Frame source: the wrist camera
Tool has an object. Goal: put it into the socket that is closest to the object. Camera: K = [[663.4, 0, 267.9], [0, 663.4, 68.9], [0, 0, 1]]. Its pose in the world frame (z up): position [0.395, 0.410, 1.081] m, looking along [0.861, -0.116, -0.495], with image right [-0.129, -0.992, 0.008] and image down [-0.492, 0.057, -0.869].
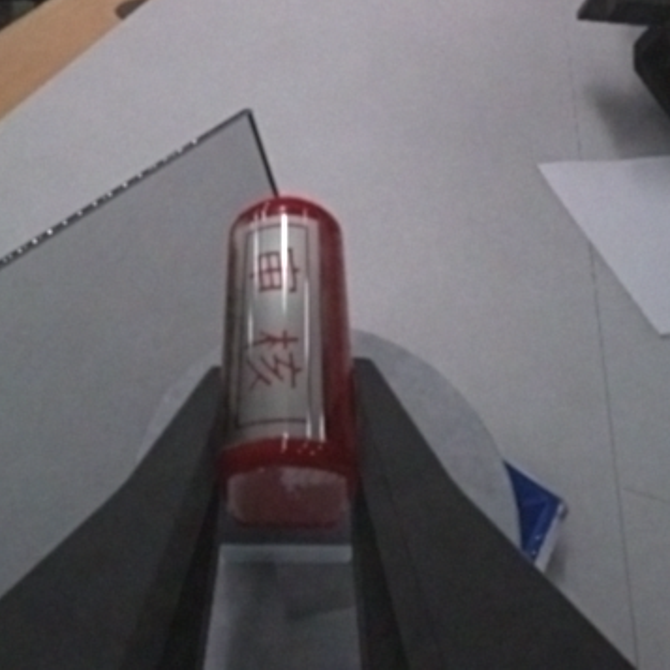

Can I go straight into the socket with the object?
No. Tilt the object's top 16.8° farther from the camera, pivoting on its lower end. Turn it 10.8° counterclockwise, as seen from its top. Move the object 7.8 mm right and 1.2 mm closer to the camera. Then slide it straight in.

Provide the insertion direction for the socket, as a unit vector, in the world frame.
[0.00, 0.00, -1.00]

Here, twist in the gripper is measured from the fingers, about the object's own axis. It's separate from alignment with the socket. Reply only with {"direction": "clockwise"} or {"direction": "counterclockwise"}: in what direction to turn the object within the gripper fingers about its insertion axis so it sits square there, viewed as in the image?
{"direction": "clockwise"}

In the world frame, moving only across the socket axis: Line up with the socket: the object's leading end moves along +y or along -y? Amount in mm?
-y, 7.3 mm

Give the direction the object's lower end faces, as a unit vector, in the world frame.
[0.28, -0.05, -0.96]

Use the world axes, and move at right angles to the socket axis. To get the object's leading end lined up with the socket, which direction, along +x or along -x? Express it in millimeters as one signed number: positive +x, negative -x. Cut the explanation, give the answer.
-3.0

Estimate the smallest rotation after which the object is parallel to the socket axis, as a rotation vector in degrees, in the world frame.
[3, 16, 0]

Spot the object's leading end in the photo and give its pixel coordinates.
x=284, y=423

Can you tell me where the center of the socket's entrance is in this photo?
x=319, y=478

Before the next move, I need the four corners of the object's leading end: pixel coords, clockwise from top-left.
x=231, y=313, x=336, y=314, x=352, y=562, x=219, y=561

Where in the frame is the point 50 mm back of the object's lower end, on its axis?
x=287, y=320

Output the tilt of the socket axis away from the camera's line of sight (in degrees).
28.9°

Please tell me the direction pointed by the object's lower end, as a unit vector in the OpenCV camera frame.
[0.01, 0.69, 0.72]

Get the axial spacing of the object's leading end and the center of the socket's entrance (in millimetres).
15.9 mm

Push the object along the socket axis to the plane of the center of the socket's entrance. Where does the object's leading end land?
x=283, y=468
